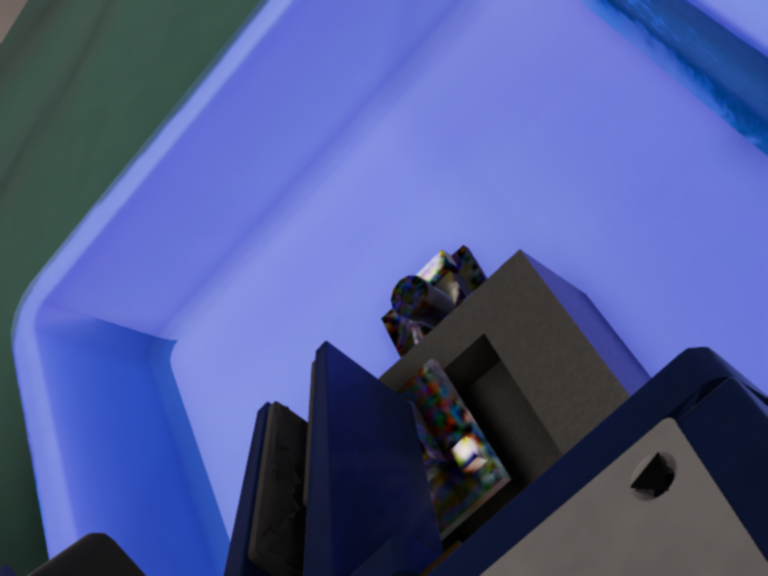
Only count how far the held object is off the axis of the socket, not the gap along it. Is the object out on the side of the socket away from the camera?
Yes
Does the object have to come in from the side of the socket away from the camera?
Yes
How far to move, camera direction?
9.9 mm toward the camera.
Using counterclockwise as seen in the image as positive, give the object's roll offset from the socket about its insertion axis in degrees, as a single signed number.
2.4
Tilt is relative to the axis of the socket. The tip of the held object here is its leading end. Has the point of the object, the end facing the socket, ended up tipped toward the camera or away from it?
Toward the camera
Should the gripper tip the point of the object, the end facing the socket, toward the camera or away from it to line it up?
Away from it
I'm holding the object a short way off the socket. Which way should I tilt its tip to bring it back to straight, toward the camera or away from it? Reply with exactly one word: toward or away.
away
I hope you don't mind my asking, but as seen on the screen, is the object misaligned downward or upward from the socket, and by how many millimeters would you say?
Downward, 6.9 mm
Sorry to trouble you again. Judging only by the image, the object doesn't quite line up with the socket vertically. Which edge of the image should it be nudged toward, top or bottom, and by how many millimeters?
Top, 6.9 mm
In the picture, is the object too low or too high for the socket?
It's too low in the picture.
